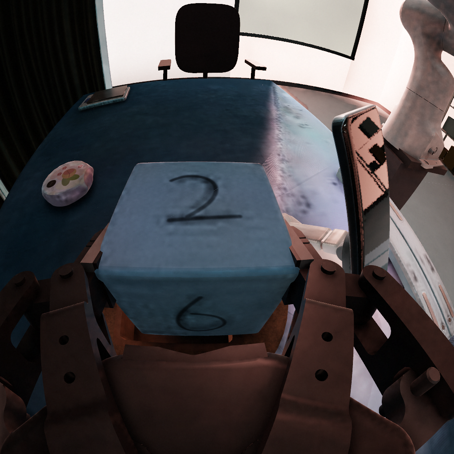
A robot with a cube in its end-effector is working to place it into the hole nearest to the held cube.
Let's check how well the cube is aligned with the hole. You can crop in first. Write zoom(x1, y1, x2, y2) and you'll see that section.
zoom(60, 140, 330, 410)
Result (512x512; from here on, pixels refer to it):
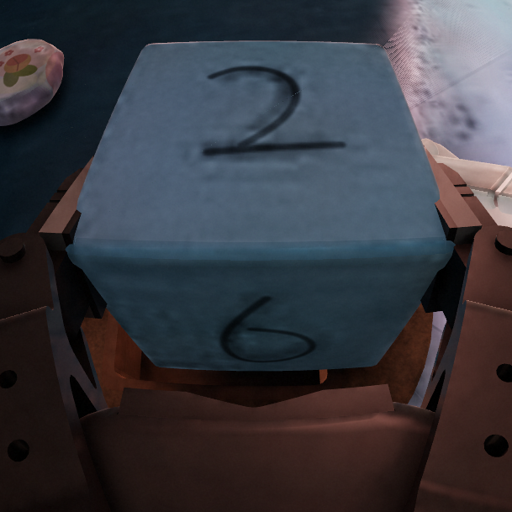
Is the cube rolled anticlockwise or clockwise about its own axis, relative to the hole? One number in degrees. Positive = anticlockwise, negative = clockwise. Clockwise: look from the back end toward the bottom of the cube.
0
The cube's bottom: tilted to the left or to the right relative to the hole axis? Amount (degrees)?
2 degrees left
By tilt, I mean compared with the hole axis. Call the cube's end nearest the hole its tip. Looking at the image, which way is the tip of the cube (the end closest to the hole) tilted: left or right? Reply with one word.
left
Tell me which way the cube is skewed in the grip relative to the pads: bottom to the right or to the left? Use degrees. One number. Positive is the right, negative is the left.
0
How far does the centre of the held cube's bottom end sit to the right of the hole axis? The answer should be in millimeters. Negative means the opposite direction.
16.0
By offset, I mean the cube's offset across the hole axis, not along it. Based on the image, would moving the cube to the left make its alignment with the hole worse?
No
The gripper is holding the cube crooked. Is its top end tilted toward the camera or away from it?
away
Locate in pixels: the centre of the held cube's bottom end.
[263, 270]
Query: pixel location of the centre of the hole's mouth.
[219, 283]
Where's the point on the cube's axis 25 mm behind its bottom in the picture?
[260, 228]
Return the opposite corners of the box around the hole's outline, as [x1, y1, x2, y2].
[112, 195, 328, 384]
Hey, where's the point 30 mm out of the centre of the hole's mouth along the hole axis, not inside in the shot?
[206, 244]
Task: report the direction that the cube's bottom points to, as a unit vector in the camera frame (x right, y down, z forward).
[-0.07, 0.69, 0.72]
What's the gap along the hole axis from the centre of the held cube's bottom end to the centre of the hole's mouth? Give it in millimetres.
8.1 mm
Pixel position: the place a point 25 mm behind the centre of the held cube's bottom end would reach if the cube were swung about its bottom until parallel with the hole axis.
[260, 235]
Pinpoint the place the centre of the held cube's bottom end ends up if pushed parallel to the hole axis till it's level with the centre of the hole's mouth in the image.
[264, 279]
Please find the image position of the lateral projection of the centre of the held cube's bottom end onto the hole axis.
[216, 274]
